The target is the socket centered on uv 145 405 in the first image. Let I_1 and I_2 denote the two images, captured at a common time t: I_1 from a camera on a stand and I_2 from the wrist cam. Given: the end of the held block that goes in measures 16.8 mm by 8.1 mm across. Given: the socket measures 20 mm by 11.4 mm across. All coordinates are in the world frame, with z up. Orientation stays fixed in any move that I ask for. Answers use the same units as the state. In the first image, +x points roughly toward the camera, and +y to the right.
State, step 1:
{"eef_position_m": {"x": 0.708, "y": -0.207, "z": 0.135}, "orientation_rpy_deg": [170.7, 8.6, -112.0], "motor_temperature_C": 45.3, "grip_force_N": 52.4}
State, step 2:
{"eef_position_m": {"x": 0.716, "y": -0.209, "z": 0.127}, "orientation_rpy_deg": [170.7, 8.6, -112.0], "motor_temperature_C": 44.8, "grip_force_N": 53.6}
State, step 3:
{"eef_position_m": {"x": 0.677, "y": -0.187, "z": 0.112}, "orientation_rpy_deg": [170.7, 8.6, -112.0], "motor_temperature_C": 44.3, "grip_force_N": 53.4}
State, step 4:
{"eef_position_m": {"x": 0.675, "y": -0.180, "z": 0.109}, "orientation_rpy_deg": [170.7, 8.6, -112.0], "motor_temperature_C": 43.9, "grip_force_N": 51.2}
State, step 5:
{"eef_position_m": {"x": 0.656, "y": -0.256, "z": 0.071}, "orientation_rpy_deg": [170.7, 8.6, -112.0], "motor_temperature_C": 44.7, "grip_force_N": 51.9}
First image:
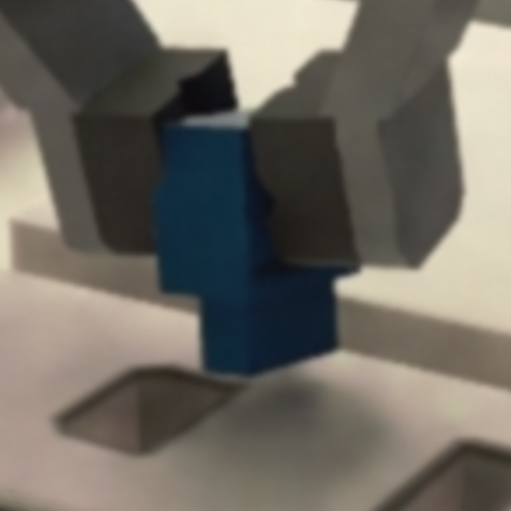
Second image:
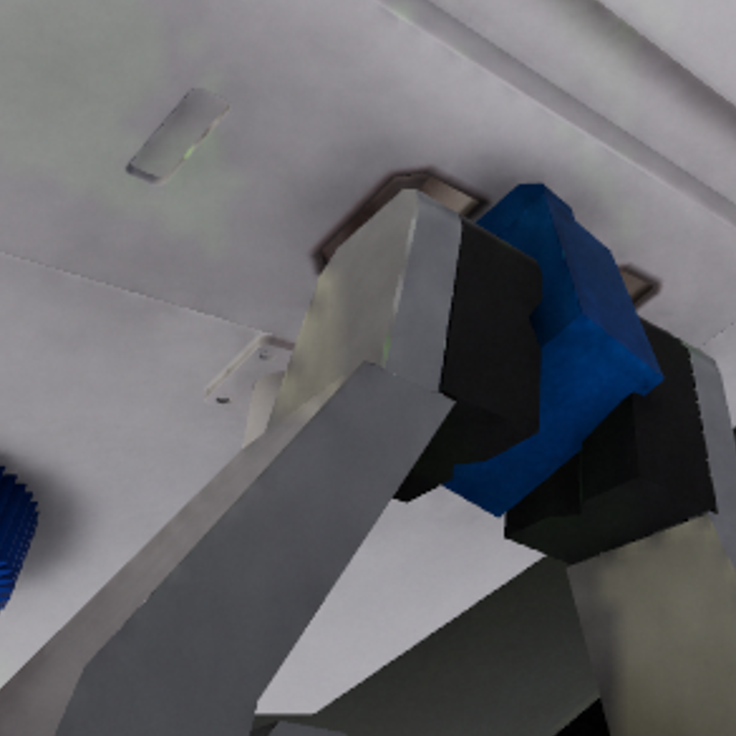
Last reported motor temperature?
44.7 C

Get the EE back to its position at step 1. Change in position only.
{"x": 0.052, "y": 0.049, "z": 0.064}

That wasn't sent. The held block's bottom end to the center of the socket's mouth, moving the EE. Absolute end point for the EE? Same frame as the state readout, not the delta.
{"x": 0.661, "y": -0.268, "z": 0.067}
